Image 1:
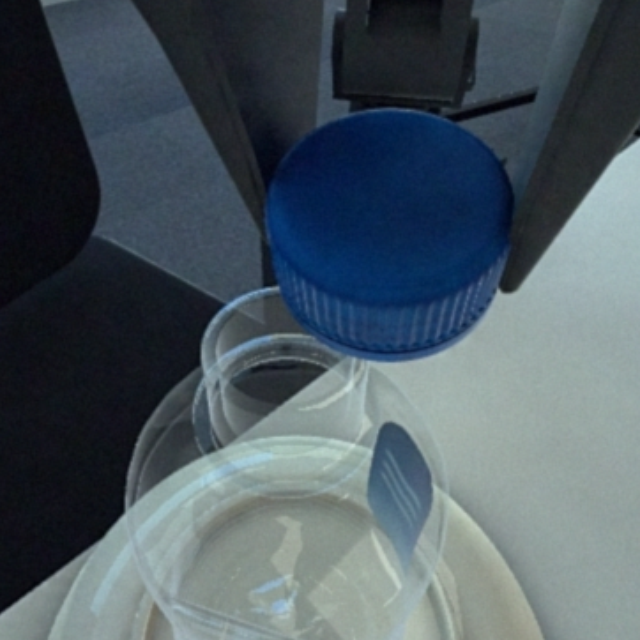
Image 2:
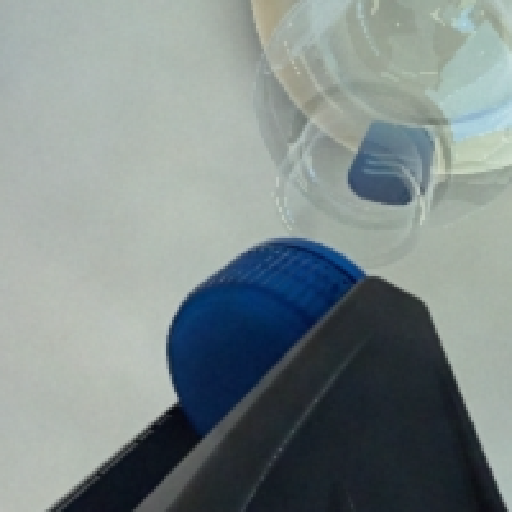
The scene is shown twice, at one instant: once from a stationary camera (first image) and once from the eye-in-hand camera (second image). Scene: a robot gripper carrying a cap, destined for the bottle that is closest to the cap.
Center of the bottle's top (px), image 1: x=285, y=343
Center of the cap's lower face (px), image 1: x=384, y=261
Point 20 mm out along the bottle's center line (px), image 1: x=284, y=246
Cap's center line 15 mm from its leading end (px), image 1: x=387, y=196
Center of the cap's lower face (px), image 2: x=307, y=330
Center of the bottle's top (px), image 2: x=347, y=207
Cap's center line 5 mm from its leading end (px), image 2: x=291, y=347
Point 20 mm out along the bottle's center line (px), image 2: x=313, y=288
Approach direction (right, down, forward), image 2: [0.29, -0.46, 0.84]
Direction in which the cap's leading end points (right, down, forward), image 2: [0.48, -0.24, 0.85]
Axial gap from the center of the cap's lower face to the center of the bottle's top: 1.4 cm
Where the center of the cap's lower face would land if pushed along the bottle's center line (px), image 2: x=330, y=271
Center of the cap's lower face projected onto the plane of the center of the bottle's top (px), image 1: x=375, y=327
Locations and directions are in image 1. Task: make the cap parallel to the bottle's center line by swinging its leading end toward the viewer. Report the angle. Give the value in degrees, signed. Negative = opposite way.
16
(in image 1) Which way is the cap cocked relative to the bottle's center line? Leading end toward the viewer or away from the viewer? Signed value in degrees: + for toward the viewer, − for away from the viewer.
-16
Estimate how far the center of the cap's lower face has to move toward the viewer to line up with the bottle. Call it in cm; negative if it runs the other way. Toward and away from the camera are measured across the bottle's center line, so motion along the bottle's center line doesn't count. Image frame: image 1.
0.5
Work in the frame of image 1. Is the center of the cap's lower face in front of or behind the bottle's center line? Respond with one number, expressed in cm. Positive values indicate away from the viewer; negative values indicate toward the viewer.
0.5
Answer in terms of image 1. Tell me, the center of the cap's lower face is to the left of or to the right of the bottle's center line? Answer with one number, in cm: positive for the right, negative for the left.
1.4
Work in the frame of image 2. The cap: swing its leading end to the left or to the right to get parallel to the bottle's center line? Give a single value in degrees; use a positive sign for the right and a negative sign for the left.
-15
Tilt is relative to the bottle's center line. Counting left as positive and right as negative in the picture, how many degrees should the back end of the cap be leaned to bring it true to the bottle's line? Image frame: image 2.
-15°
